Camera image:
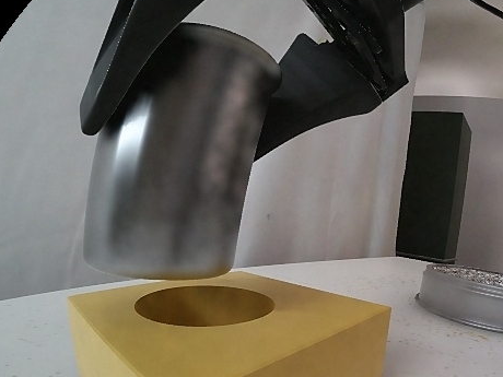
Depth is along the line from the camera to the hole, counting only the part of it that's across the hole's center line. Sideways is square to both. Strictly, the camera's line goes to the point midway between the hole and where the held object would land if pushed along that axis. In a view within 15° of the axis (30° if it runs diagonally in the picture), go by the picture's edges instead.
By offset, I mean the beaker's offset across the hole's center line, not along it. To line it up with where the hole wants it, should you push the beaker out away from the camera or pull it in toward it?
Push out

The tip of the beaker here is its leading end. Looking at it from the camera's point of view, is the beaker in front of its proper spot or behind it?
front

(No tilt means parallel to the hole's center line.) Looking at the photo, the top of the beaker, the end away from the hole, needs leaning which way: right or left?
left

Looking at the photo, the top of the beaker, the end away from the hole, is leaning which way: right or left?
right

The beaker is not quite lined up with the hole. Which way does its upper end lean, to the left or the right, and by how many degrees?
To the right, 4°

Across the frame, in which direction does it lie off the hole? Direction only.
left

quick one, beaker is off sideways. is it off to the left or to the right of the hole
to the left
